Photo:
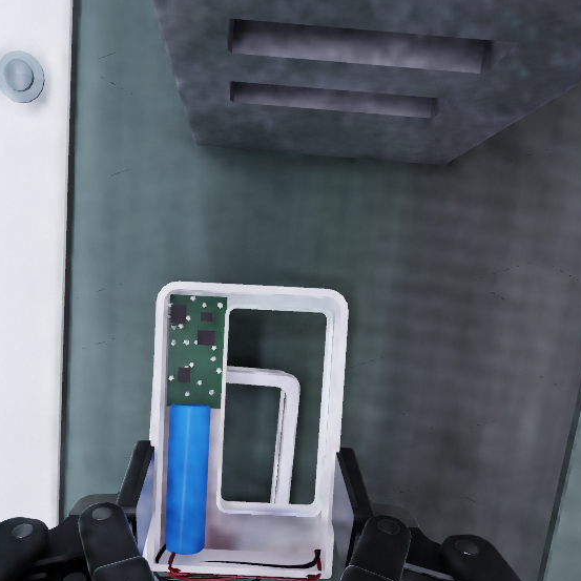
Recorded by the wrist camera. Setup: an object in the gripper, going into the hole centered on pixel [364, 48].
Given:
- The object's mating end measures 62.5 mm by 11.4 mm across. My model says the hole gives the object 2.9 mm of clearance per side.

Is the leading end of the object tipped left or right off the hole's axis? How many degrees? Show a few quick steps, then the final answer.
Leading end at (253, 286)
50 mm back along its center line: (245, 433)
If it were straight, that would be at (242, 430)
The difference has a component of 4.2 px right
At about 2.86 px/mm, that's 4.2 / 2.86 = 1.5 mm
Its tail end leans asin(1.5 / 50) = 2° that way, so its leading end points left
Final answer: left, 2°
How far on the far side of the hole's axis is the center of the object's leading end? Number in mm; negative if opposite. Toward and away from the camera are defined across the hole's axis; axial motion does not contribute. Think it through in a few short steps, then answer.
Leading end at (253, 286), hole at (364, 48)
Gap along the axis ≈ 59.7 mm
Pushed straight in, it lands at (267, 92)
Its miss has a component of 47.6 px away from the camera
Scale that way ≈ 1.53 px/mm
Offset = 47.6 / 1.53 = 31.1 mm
Final answer: 31.1
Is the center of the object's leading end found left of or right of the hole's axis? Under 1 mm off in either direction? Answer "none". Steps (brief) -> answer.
Leading end at (253, 286), hole at (364, 48)
Gap along the axis ≈ 59.7 mm
Pushed straight in, it lands at (267, 92)
Its miss has a component of 91.3 px left
Scale that way ≈ 3.59 px/mm
Offset = 91.3 / 3.59 = 25.4 mm
Final answer: left
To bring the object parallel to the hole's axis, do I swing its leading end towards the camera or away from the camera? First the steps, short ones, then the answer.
If it were straight, the object would be seen about 90° from end-on
It's seen about 85° from end-on
Its tail end leans 90 - 85 = 5° towards the camera, so its leading end points away from the camera
Final answer: towards
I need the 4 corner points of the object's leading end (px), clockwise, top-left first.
(166, 280), (340, 289), (334, 291), (170, 283)
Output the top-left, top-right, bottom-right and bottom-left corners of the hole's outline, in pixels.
(226, 18), (519, 42), (484, 73), (227, 52)
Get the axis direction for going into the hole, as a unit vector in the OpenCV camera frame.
[0.07, -0.98, -0.19]
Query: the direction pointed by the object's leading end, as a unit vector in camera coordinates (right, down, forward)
[0.05, -0.99, -0.11]
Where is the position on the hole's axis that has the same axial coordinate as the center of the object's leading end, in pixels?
(338, 292)
